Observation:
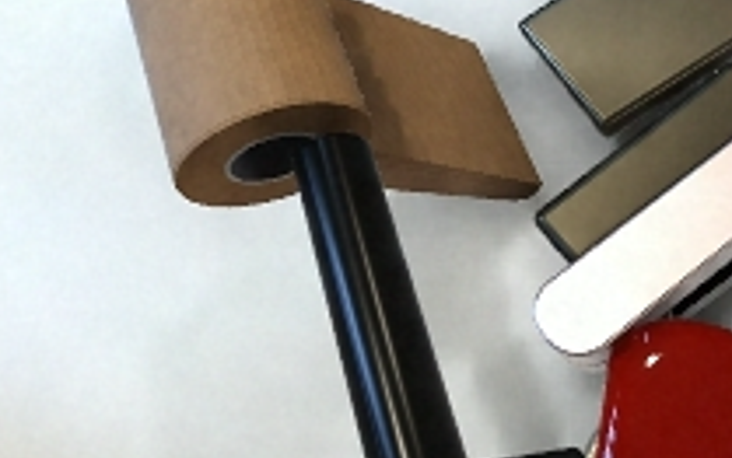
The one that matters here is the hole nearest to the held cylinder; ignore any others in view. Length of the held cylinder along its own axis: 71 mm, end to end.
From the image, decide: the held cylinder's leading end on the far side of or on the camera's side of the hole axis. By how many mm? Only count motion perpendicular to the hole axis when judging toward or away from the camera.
3 mm to the camera's side
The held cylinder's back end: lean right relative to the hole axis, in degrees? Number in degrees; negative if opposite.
-3.8
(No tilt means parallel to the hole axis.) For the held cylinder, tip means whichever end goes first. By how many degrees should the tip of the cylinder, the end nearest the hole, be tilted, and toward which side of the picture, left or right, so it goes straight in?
3.8° to the left
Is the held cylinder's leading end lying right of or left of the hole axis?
right
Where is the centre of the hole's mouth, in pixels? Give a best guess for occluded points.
(275, 158)
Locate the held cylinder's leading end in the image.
(330, 152)
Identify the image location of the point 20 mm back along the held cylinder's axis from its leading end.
(378, 323)
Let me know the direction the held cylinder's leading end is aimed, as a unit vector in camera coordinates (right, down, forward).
[-0.21, -0.81, 0.55]
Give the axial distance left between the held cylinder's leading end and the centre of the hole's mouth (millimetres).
3
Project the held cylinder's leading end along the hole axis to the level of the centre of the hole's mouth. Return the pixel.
(322, 128)
